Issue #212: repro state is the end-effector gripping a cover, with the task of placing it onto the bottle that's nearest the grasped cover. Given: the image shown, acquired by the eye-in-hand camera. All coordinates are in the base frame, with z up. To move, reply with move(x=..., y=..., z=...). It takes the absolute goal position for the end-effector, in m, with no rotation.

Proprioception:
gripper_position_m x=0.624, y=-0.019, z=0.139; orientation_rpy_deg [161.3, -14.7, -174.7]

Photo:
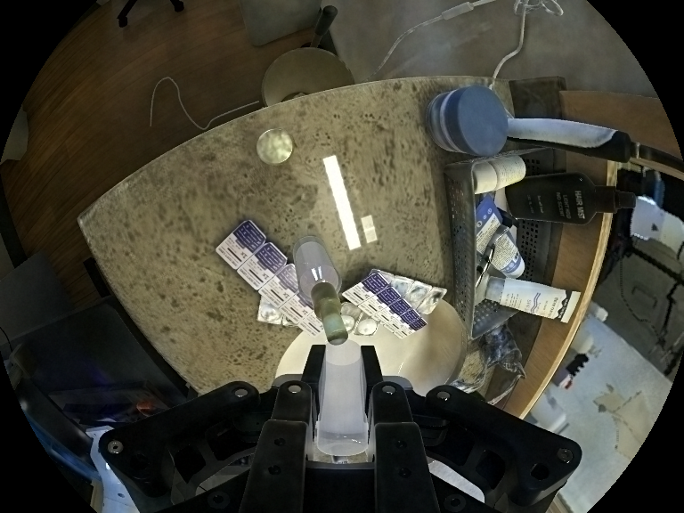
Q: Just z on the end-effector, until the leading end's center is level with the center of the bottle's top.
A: move(x=0.624, y=-0.019, z=0.129)
